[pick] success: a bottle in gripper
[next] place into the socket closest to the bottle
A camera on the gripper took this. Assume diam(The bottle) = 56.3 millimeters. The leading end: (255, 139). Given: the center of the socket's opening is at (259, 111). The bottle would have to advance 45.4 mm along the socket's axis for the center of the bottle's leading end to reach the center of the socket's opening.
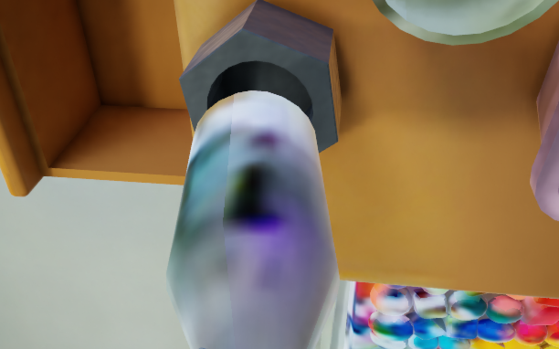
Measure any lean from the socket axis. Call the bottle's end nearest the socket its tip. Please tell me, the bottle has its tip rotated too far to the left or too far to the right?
Too far to the left.
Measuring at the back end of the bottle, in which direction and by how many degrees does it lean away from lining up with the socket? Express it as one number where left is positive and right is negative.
-9°
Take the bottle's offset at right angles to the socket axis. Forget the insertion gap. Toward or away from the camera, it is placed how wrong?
Too much toward the camera
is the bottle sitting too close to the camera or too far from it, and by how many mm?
too close to the camera, 11 mm
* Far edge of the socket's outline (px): (245, 153)
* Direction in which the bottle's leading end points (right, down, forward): [-0.02, -0.56, 0.83]
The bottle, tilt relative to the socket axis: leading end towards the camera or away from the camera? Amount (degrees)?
Away, 3°
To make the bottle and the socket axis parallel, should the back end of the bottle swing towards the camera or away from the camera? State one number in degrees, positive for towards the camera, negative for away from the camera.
-3
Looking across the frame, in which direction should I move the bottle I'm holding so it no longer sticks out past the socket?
To the left.
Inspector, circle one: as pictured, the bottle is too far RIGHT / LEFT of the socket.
Right
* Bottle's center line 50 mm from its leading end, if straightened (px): (233, 205)
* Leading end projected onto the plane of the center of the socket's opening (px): (269, 95)
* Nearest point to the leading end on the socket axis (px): (244, 156)
